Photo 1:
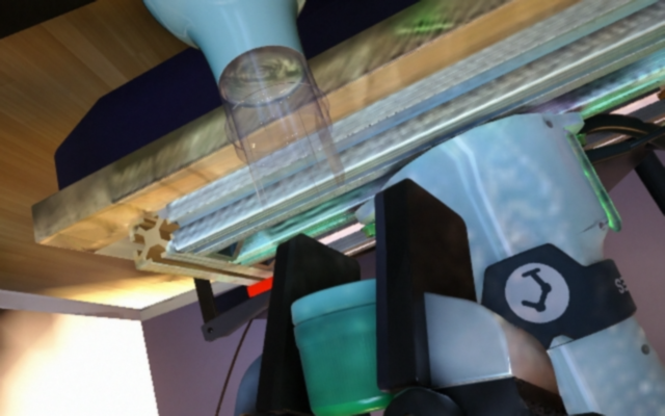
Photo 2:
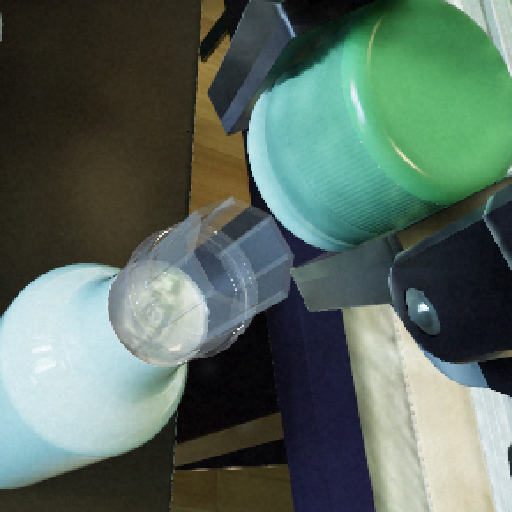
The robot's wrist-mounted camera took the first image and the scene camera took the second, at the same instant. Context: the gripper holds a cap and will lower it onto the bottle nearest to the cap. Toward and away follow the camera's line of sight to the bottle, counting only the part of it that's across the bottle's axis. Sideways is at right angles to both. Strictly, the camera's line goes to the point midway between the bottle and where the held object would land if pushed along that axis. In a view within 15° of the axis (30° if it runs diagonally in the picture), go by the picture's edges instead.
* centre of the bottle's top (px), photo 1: (303, 191)
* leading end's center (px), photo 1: (354, 293)
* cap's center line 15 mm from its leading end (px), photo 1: (371, 372)
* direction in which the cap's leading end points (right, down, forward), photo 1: [-0.20, -0.92, 0.34]
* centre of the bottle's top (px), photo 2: (242, 254)
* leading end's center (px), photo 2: (329, 160)
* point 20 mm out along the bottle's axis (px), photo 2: (317, 201)
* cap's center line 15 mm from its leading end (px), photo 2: (409, 112)
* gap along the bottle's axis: 25.0 mm
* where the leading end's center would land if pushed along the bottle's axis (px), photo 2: (233, 234)
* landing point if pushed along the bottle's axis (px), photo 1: (315, 183)

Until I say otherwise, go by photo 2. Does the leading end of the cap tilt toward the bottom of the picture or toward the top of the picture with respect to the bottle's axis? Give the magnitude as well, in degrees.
5° up

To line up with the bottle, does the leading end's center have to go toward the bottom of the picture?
yes

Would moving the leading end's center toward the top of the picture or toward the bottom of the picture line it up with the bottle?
down

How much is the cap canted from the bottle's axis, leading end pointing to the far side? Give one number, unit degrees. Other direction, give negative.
6

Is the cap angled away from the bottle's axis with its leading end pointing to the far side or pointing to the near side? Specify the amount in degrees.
6° to the far side

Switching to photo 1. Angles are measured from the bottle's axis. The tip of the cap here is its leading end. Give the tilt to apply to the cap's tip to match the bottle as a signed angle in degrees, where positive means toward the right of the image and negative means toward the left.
-8°

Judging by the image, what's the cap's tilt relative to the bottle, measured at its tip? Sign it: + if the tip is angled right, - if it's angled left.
8°
